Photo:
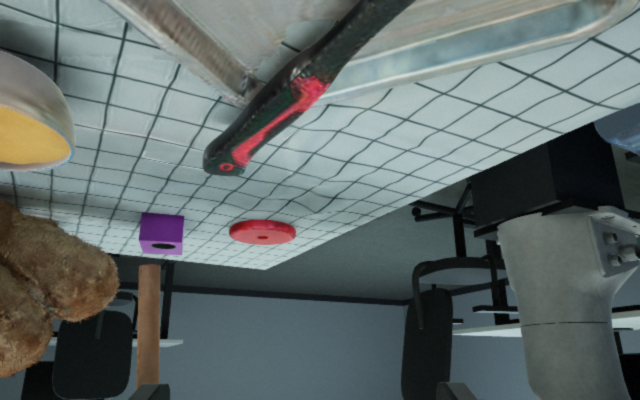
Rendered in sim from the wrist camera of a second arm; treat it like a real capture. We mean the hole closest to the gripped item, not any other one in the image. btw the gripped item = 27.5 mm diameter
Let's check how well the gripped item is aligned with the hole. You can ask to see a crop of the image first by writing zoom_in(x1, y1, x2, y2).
zoom_in(110, 220, 230, 340)
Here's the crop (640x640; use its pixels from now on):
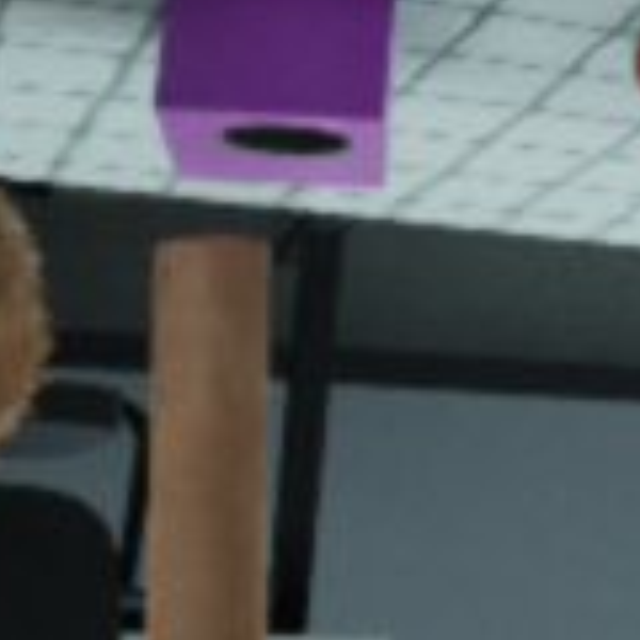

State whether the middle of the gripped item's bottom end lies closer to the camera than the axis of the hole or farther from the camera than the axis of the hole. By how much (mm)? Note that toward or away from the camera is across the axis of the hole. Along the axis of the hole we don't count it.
Unclear from this view: somewhere between 9.0 mm closer and 16.0 mm farther. I'd look again from closer, or from another side.

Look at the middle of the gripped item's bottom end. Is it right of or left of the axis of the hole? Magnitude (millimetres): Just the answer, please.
Left, 15.3 mm

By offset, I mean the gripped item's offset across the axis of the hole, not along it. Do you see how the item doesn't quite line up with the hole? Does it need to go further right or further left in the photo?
It needs to go further right.
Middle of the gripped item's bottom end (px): [212, 243]
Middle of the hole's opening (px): [286, 139]
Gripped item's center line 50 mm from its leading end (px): [208, 443]
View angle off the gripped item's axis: 82°
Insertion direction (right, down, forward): [0.00, -0.94, 0.33]
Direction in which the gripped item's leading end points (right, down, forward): [-0.07, -0.97, 0.25]
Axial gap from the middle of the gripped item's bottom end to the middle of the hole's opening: 25.3 mm
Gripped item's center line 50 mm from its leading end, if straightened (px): [190, 442]
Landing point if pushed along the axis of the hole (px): [222, 146]
